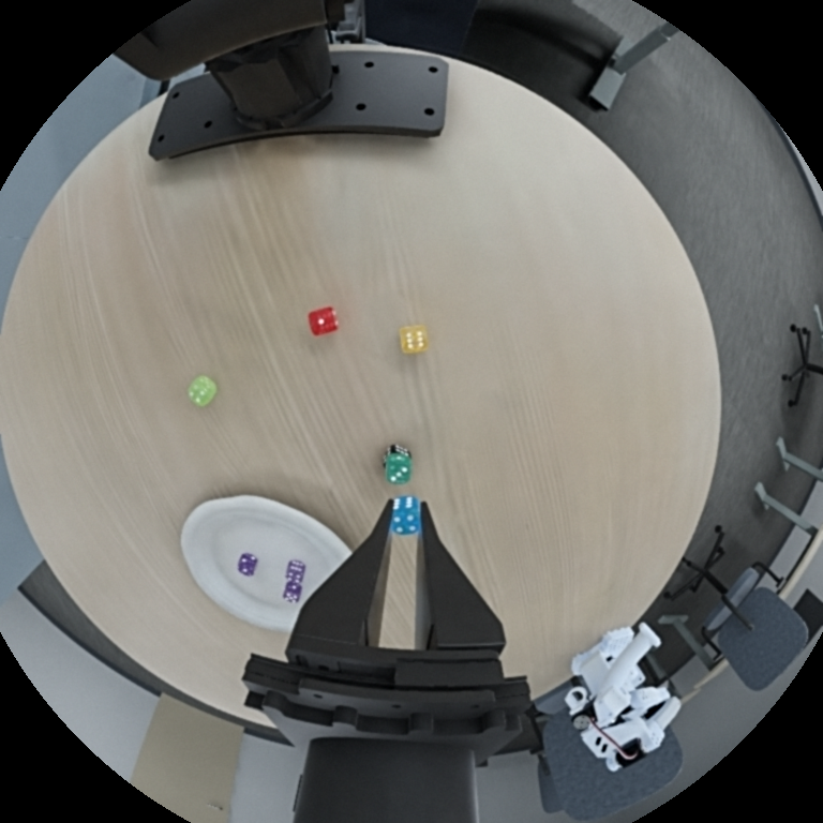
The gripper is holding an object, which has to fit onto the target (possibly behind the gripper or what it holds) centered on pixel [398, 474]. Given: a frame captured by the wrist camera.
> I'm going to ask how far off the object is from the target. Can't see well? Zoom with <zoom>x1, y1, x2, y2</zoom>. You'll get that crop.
<zoom>330, 430, 440, 540</zoom>
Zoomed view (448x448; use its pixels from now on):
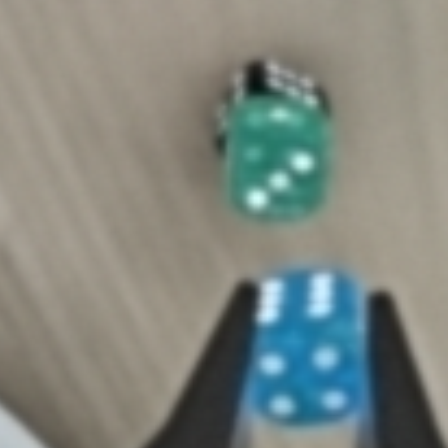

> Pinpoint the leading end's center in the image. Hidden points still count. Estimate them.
(308, 314)

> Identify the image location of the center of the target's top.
(279, 180)

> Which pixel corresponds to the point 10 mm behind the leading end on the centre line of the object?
(305, 361)

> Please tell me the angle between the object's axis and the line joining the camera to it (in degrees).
33.7°

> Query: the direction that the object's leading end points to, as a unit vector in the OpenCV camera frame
[0.03, -0.29, 0.96]

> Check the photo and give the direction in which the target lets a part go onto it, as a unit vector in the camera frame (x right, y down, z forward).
[-0.09, -0.29, 0.95]

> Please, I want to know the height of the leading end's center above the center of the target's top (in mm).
30.0 mm

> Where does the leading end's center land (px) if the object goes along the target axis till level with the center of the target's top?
(293, 195)

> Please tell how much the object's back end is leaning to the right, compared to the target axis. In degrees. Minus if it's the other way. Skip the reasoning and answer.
-6.5

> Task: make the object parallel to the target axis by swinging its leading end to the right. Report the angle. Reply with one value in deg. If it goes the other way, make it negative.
-6.5

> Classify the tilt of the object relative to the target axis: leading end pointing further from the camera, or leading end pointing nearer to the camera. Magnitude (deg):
further, 0.9°

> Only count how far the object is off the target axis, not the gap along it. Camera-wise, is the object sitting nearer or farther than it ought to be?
farther

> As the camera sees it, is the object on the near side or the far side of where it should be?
the far side

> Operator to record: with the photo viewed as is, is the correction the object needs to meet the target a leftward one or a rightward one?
Leftward
